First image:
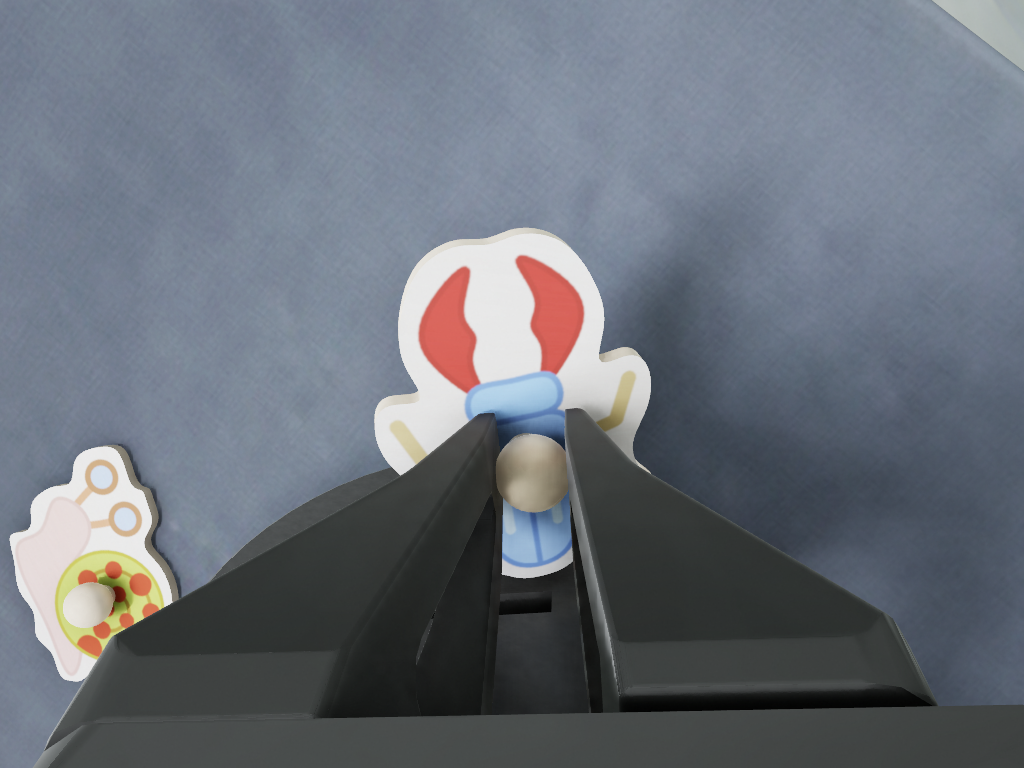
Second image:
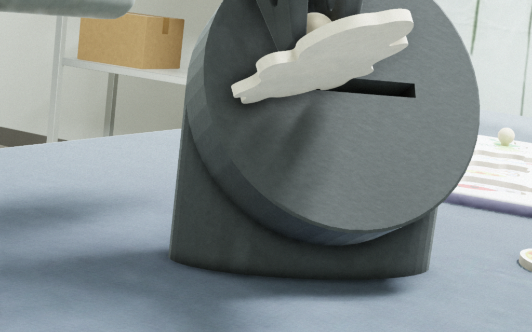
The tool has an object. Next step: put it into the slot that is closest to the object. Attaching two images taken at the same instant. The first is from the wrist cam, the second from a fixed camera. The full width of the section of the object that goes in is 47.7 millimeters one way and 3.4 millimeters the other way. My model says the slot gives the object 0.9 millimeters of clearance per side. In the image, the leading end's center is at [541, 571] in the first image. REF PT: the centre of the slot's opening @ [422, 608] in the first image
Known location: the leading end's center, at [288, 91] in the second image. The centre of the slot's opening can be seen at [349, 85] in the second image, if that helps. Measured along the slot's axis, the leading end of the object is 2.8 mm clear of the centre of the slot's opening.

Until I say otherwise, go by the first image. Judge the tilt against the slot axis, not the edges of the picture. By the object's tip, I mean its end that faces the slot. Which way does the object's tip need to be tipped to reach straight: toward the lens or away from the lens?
Away from the lens, by 2.0°.

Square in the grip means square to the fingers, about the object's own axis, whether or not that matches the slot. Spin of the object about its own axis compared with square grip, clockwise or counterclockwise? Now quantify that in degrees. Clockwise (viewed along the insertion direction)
Counterclockwise, 12.9°

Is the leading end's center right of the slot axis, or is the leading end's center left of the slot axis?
Right

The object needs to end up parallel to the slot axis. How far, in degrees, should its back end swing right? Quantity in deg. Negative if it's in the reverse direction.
-0.5

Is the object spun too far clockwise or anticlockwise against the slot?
anticlockwise

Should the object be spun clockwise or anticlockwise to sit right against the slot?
clockwise
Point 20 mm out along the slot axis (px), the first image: [400, 529]
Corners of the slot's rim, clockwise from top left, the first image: [303, 605], [551, 590], [551, 612], [295, 626]
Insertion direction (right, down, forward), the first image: [0.14, 0.86, 0.50]
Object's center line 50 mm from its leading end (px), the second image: [352, 39]
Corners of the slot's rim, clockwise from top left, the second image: [279, 71], [414, 83], [415, 98], [280, 87]
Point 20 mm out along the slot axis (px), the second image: [374, 64]
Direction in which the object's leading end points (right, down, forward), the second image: [-0.33, 0.22, 0.92]
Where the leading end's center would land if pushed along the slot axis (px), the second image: [285, 94]
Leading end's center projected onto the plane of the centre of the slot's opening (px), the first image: [542, 582]

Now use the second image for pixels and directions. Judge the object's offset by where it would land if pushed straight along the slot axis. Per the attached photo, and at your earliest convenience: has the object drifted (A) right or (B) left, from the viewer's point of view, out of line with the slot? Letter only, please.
B
